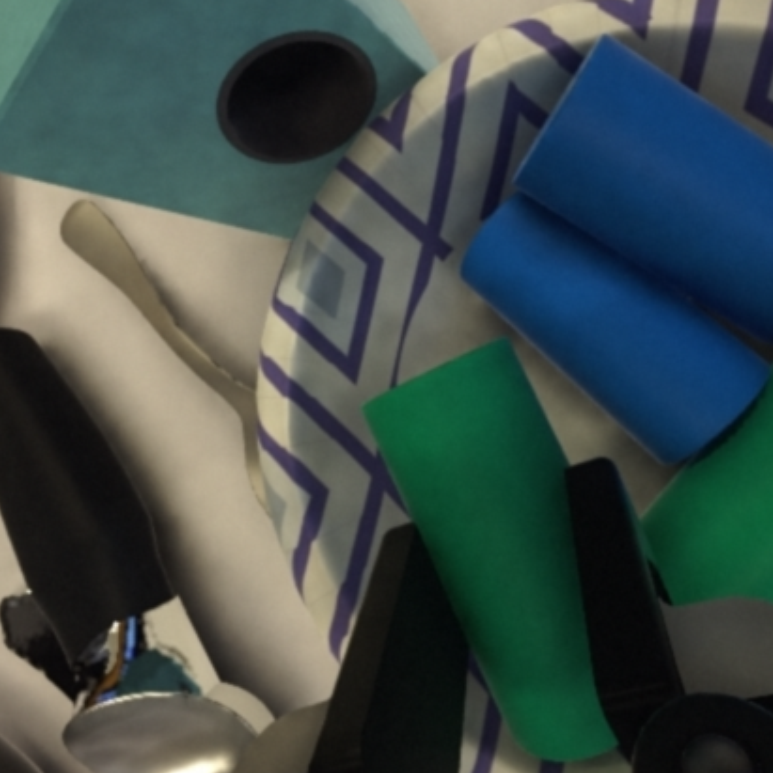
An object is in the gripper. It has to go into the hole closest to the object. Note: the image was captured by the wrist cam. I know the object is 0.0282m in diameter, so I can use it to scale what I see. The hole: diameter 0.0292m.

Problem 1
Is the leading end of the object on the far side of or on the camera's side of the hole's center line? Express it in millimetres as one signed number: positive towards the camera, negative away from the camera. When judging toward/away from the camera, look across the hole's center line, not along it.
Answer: -0.2

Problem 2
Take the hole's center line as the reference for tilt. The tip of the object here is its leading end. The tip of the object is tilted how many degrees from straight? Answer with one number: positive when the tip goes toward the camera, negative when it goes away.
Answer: +10°

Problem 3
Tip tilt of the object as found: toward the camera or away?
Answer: As found, the tip is tilted 10° toward the camera.

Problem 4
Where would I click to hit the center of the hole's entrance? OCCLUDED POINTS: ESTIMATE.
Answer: [301, 106]

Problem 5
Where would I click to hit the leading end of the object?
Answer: [433, 370]

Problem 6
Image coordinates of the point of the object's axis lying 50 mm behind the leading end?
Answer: [561, 639]

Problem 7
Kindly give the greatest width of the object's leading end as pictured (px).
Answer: 163 px

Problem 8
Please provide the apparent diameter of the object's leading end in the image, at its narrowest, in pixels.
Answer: 4 px

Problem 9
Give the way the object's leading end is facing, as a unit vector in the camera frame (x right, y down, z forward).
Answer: [-0.43, -0.90, 0.07]

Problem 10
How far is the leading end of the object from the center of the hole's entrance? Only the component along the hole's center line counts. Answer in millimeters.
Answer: 61.1 mm

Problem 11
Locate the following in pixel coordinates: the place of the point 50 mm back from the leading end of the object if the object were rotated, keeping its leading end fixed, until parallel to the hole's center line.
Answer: [576, 662]

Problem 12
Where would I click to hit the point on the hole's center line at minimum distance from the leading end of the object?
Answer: [431, 371]

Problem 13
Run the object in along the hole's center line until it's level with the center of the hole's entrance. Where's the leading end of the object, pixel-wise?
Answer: [304, 105]
